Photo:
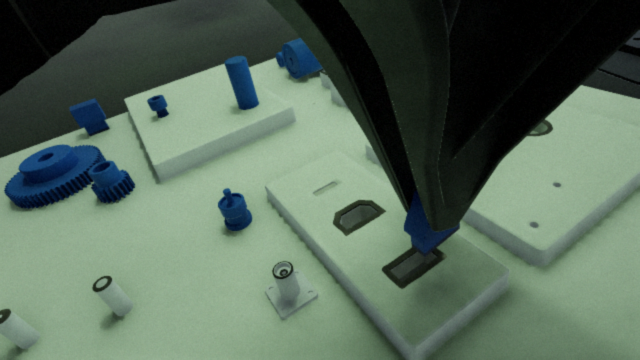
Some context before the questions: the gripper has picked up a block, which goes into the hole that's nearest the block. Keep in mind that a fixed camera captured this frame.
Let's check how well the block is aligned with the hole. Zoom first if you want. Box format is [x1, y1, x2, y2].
[350, 170, 500, 320]
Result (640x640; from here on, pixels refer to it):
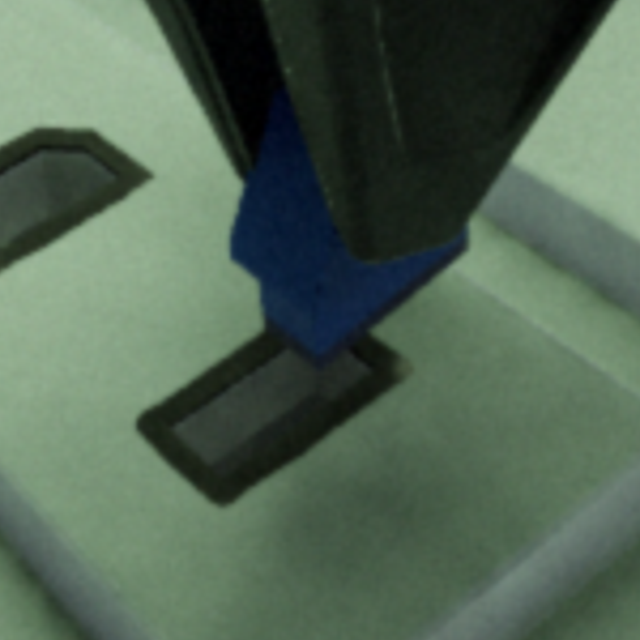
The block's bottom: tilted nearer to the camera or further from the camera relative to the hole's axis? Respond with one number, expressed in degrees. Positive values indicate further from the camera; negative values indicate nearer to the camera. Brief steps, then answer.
Bottom at (366, 288)
10 mm back along its center line: (362, 215)
If it were straight, that would be at (371, 208)
The difference has a component of 7.4 px nearer to the camera
At about 8.48 px/mm, that's 7.4 / 8.48 = 0.9 mm
Its back end leans asin(0.9 / 10) = 5° that way, so its bottom points further from the camera
Answer: 5
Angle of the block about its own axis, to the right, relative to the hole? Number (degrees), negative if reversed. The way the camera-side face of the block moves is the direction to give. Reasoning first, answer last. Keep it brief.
Across its bottom, its midline runs from (337, 267) to (395, 310)
Matched to the hole, that would run from (338, 267) to (395, 310)
So it's rolled about 1° to the right
Answer: 1
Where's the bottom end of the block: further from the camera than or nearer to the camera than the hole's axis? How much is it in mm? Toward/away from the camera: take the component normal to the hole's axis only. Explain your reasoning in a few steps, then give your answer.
Bottom at (366, 288), hole at (272, 396)
Gap along the axis ≈ 12.6 mm
Pushed straight in, it lands at (360, 379)
Its miss has a component of 25.8 px further from the camera
Scale that way ≈ 8.56 px/mm
Offset = 25.8 / 8.56 = 3.0 mm
Answer: further, 3.0 mm
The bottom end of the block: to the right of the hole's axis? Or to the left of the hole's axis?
right
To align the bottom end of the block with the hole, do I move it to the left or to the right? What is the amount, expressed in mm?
left, 7.8 mm
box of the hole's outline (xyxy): [165, 321, 377, 478]
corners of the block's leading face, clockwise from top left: (262, 326), (409, 210), (468, 250), (319, 372)
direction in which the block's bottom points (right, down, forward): [0.24, 0.72, 0.65]
